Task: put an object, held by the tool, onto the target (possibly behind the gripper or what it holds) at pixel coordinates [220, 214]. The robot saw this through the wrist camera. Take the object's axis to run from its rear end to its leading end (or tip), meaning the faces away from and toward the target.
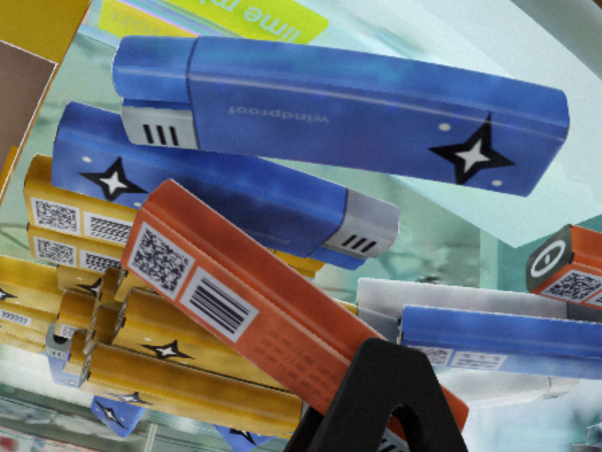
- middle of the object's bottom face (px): (305, 316)
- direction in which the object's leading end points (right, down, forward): [0.44, -0.66, 0.61]
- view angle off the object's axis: 51 degrees
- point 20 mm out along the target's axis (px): (203, 292)
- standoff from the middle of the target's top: 21 mm
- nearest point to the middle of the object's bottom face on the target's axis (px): (202, 296)
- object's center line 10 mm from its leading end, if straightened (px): (299, 358)
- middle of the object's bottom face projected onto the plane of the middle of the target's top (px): (316, 233)
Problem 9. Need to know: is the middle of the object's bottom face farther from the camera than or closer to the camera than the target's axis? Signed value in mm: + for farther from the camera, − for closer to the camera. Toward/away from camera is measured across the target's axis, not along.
1
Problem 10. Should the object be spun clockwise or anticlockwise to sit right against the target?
clockwise
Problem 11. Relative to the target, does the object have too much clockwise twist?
No.
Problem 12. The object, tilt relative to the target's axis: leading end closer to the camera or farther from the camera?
farther
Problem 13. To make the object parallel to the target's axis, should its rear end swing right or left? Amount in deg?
right, 21 degrees
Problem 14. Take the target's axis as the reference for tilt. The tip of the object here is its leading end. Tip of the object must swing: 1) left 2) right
1
